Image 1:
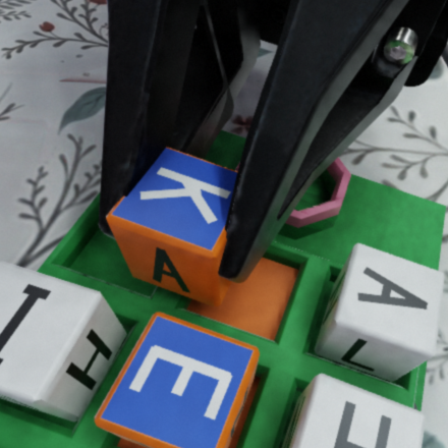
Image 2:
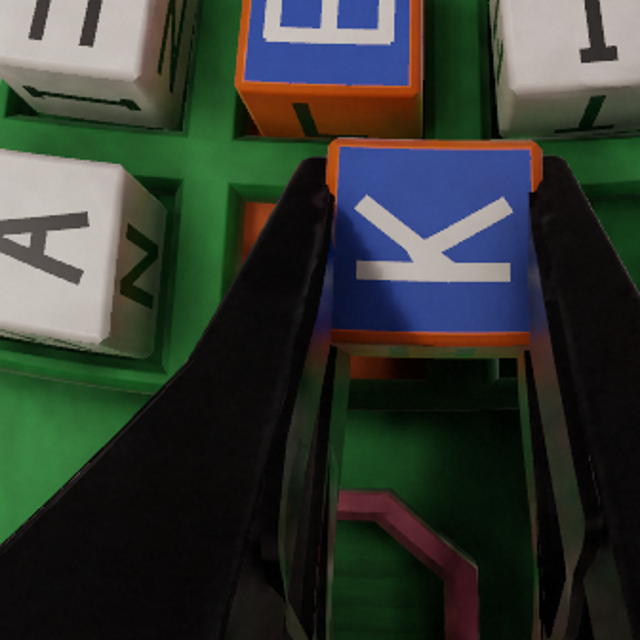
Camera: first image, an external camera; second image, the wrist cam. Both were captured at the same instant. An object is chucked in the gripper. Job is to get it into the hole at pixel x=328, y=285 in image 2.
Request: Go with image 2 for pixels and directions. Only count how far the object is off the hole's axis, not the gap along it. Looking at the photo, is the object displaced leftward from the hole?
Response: No

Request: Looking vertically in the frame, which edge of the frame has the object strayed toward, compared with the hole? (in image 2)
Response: The top edge

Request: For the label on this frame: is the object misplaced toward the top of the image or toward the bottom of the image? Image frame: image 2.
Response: Top

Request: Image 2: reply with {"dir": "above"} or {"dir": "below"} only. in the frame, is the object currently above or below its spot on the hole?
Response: {"dir": "above"}
